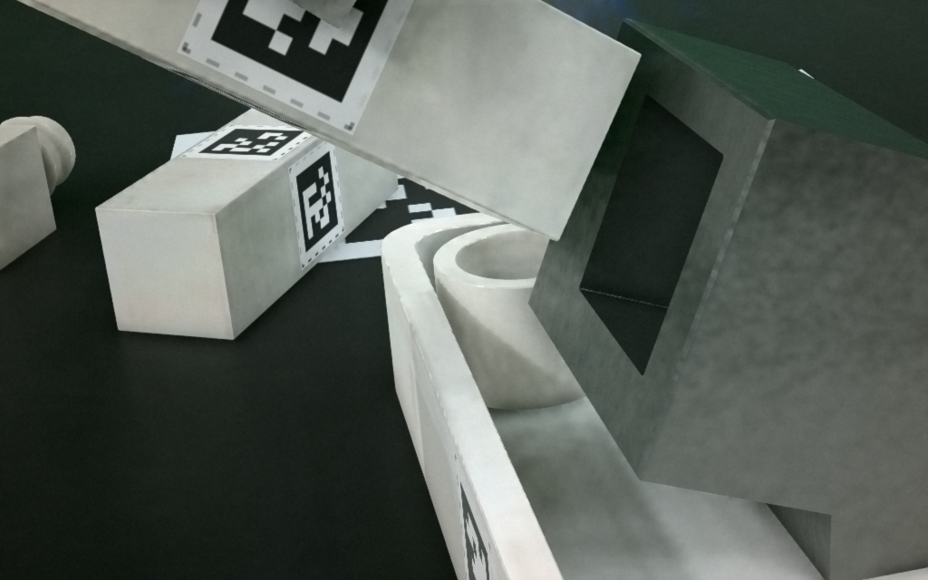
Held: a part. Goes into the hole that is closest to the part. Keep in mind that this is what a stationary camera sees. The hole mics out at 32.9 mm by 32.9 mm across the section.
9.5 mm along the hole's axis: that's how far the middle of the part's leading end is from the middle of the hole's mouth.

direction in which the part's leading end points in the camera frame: [0.84, 0.36, 0.40]

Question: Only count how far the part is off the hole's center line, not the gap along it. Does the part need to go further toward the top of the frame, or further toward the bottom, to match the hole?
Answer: Further toward the bottom
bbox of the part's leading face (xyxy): [483, 47, 642, 242]

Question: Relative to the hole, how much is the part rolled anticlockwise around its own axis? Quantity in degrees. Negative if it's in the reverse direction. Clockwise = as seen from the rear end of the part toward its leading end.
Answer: +13

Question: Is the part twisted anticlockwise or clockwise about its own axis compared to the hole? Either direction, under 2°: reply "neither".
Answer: anticlockwise

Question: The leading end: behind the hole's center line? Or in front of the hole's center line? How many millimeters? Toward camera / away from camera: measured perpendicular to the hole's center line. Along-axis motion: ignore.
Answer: 19 mm behind
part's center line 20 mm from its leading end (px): [449, 85]

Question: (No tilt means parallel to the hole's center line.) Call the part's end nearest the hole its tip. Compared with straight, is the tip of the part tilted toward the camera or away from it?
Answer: The tip is tilted 6° away from the camera.

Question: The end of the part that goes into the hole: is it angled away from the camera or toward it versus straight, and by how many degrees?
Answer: Away from the camera, 6°

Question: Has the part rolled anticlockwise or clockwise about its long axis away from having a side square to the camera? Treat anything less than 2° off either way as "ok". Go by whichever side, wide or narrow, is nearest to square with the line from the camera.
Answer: anticlockwise
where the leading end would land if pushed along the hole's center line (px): [613, 152]
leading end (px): [558, 139]

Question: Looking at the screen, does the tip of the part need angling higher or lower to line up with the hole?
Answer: Higher
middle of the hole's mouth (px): [644, 228]
